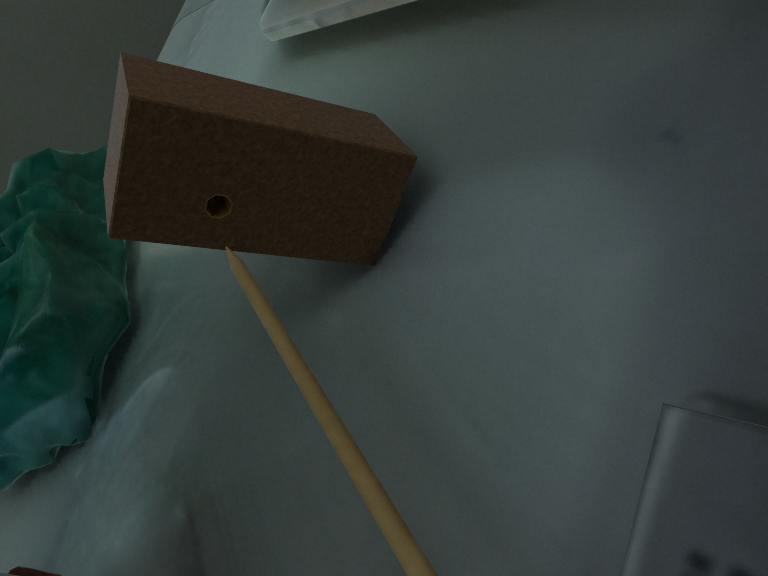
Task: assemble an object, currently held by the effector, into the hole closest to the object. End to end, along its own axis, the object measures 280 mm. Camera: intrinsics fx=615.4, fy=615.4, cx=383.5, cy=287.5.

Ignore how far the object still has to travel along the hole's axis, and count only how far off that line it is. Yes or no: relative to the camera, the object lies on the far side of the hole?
No
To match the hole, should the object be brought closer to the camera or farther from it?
Farther
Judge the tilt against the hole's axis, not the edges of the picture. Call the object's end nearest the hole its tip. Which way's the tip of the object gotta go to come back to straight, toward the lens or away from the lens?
Toward
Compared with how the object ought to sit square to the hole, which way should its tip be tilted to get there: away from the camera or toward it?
Toward it
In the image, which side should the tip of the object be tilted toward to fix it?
Right
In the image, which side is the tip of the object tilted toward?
Left
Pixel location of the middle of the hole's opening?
(218, 206)
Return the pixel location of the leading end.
(226, 247)
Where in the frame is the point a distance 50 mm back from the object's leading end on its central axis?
(281, 339)
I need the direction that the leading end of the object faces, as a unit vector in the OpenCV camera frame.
[-0.46, -0.50, 0.73]
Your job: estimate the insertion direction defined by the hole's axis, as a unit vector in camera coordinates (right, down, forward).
[-0.37, -0.56, 0.74]
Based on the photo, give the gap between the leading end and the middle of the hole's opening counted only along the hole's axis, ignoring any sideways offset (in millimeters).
30.6 mm
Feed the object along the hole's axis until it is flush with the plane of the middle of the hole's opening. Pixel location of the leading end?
(210, 201)
